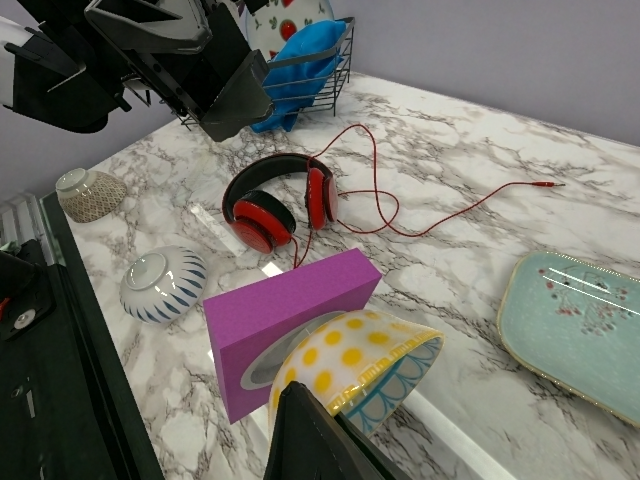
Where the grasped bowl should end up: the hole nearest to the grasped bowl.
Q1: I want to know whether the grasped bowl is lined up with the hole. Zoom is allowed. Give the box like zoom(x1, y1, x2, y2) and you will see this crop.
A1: zoom(170, 180, 450, 460)
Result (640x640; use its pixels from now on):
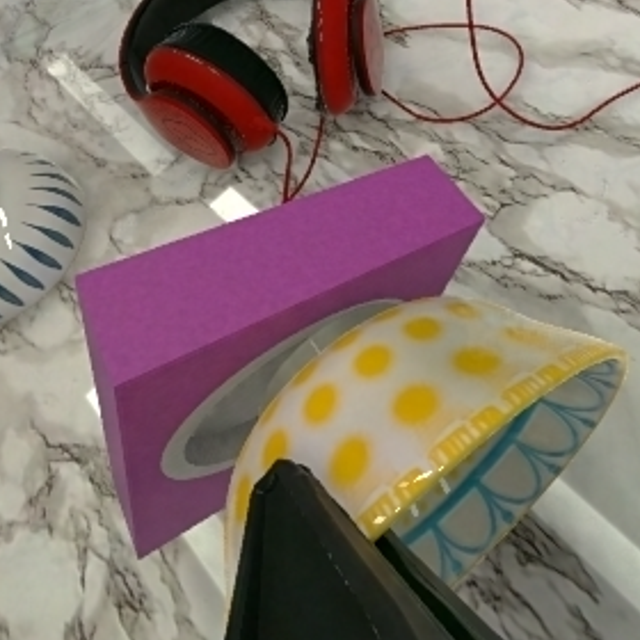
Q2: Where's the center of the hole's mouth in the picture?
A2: (297, 390)
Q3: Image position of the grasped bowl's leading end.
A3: (336, 367)
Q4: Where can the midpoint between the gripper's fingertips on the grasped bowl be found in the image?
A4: (334, 463)
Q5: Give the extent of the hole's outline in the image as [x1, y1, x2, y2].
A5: [183, 313, 394, 465]
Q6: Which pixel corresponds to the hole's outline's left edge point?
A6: (190, 464)
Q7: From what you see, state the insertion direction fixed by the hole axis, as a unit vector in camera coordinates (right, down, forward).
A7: [-0.53, -0.65, 0.54]
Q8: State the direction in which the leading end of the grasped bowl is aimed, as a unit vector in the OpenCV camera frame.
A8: [-0.56, -0.52, 0.64]
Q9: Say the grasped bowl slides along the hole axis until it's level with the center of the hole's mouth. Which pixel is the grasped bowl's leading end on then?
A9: (327, 352)
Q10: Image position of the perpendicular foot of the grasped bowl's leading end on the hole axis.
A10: (305, 405)
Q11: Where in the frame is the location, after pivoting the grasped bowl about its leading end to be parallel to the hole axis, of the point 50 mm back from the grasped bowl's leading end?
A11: (438, 535)
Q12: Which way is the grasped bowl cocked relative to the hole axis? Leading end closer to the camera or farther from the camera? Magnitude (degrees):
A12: farther, 9 degrees
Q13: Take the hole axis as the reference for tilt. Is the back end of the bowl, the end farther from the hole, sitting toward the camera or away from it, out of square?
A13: Toward the camera
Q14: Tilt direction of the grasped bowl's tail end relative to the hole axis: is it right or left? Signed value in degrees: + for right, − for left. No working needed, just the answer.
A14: +3
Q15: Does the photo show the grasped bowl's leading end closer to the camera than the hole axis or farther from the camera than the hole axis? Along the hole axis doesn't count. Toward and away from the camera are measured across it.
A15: closer
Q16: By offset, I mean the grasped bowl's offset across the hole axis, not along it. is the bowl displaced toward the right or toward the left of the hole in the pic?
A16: toward the right
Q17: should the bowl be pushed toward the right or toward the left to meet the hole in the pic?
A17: toward the left
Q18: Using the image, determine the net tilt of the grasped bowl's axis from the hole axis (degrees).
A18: 9 degrees
